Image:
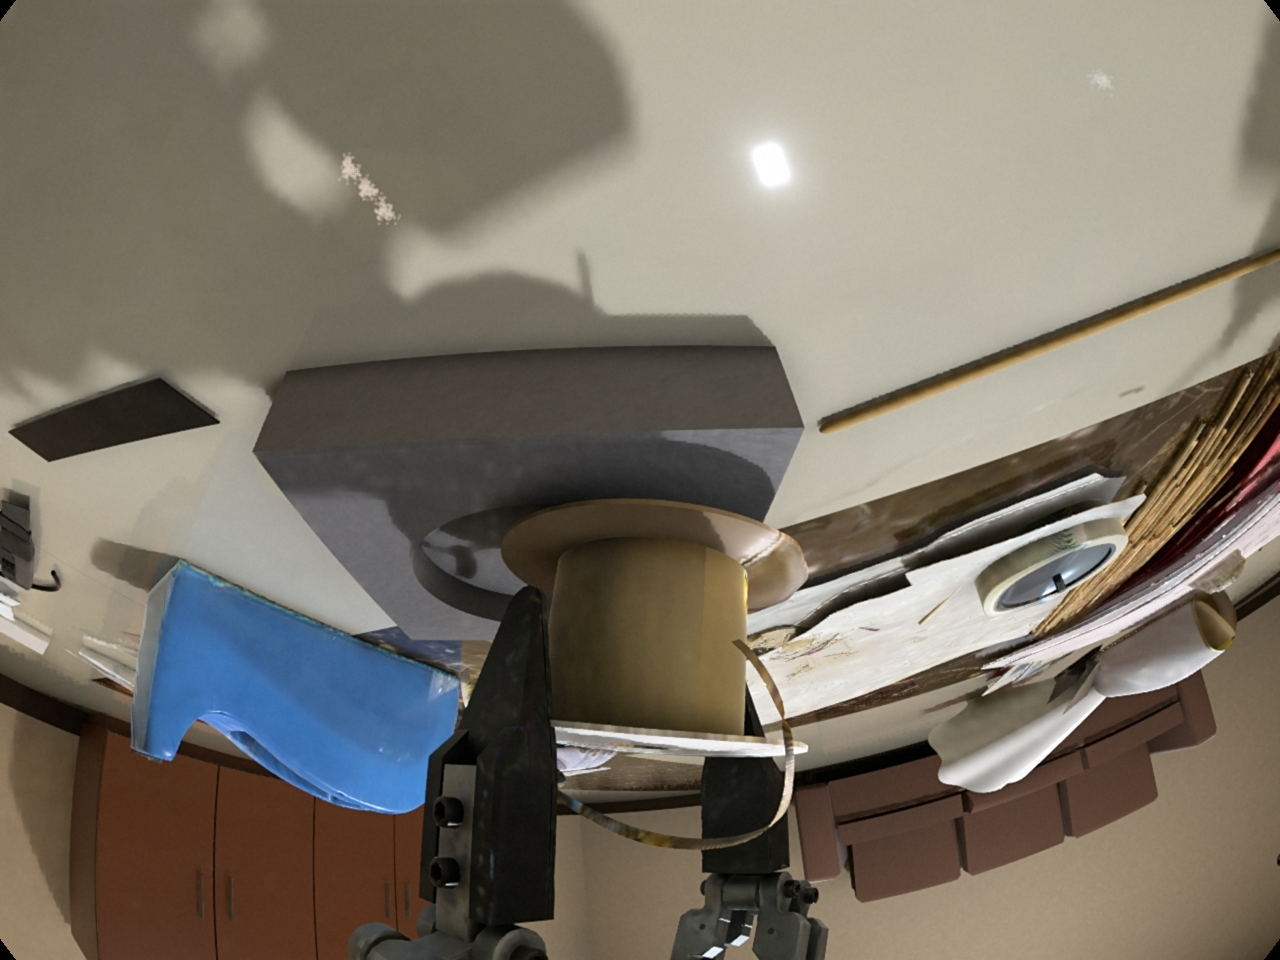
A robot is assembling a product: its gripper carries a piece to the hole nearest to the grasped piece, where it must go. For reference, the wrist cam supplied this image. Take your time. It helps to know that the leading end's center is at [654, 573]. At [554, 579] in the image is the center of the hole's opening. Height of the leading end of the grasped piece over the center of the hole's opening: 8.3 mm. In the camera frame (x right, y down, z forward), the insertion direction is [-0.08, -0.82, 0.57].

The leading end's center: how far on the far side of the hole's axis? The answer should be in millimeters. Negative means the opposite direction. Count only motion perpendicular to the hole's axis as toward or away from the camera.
-18.4
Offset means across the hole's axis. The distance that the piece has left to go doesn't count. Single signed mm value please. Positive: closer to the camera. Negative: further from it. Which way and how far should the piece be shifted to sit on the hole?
-18.4
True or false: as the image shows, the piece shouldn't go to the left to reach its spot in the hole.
False
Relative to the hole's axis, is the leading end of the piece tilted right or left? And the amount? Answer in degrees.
right, 10 degrees
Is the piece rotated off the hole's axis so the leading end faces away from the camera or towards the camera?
towards
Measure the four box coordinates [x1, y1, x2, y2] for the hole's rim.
[413, 504, 691, 626]
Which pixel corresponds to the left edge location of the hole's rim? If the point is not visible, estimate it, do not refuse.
[419, 582]
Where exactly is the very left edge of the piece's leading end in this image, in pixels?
[504, 556]
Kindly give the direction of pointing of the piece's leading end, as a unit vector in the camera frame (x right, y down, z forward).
[0.09, -0.85, 0.51]
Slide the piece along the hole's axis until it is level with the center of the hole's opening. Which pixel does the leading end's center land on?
[651, 544]
